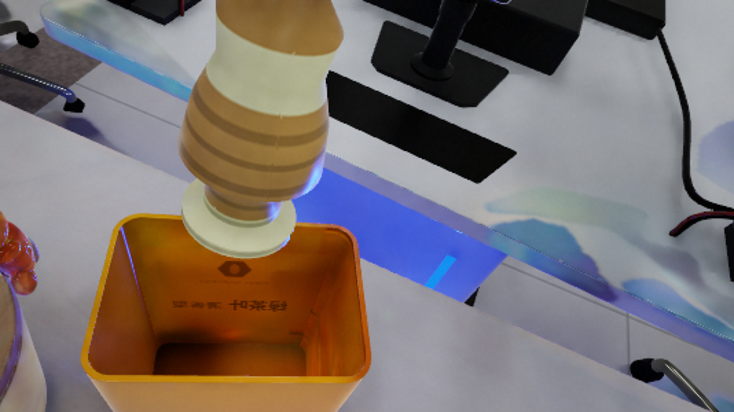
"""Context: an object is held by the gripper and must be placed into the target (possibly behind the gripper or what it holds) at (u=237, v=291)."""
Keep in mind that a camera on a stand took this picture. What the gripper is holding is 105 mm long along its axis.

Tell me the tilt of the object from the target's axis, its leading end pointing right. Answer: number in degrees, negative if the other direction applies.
-6
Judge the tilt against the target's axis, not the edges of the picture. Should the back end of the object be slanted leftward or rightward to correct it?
It should be slanted leftward.
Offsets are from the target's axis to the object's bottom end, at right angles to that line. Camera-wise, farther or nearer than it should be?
Farther
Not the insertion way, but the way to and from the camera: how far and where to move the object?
4.0 mm closer to the camera
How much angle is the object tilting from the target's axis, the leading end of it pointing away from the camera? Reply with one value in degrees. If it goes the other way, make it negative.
-7
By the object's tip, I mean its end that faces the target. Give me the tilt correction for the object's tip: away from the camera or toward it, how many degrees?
Away from the camera, 7°
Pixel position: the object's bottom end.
(239,214)
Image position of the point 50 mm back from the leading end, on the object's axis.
(279,28)
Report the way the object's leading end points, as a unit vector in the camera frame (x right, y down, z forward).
[-0.24, 0.65, 0.72]
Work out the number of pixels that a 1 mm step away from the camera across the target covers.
2.7
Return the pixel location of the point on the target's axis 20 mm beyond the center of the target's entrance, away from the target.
(239,257)
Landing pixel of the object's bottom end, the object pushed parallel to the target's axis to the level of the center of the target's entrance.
(235,280)
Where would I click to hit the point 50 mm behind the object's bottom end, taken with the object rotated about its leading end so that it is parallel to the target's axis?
(249,38)
